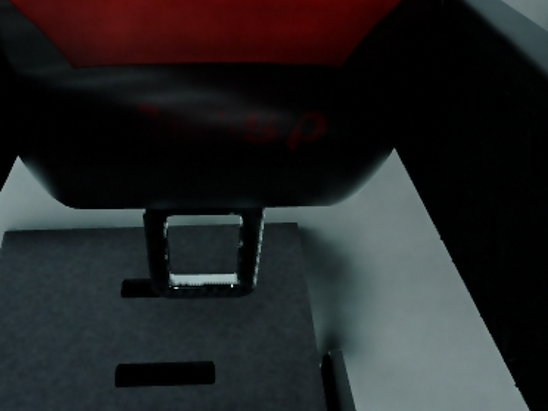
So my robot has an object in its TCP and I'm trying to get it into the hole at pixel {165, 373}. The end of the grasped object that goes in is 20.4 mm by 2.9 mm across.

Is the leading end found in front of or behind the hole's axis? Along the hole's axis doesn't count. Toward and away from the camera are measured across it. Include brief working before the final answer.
Leading end at (203,293), hole at (165,373)
Gap along the axis ≈ 32.6 mm
Pushed straight in, it lands at (205,375)
Its miss has a component of 4.9 px toward the viewer
Scale that way ≈ 3.83 px/mm
Offset = 4.9 / 3.83 = 1.3 mm
Final answer: in front
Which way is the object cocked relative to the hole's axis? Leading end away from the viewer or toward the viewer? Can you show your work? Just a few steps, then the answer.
If it were straight, the object would be seen about 36° from end-on
It's seen about 29° from end-on
Its rear end leans 36 - 29 = 7° toward the viewer, so its leading end points away from the viewer
Final answer: away
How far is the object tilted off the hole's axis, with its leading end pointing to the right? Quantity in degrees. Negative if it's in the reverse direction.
-1
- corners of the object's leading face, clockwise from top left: (158,287), (248,286), (249,298), (157,300)
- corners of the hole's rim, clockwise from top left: (116,364), (214,360), (215,384), (114,387)
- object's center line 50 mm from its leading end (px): (204,118)
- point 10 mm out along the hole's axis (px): (162,351)
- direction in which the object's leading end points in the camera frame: [-0.01, 0.61, 0.79]
